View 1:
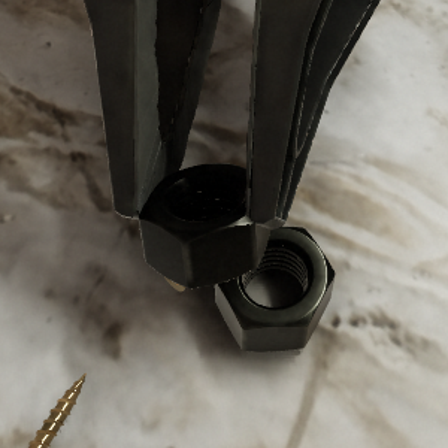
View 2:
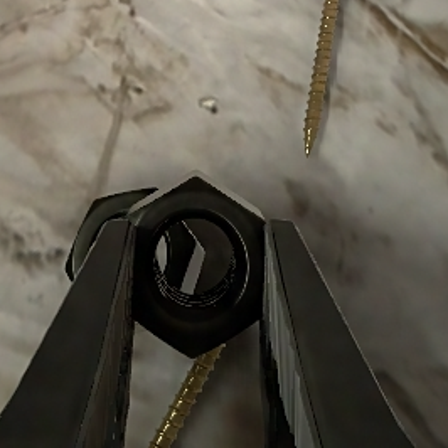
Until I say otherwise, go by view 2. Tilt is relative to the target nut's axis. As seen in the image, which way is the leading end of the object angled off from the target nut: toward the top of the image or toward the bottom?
top
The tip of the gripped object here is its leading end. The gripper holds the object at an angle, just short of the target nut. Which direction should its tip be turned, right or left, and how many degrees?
Right, 8 degrees
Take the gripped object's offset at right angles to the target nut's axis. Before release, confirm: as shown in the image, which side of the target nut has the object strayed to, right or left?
Right
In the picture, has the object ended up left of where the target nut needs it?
No
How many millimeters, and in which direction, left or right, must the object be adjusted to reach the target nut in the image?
12.5 mm, left
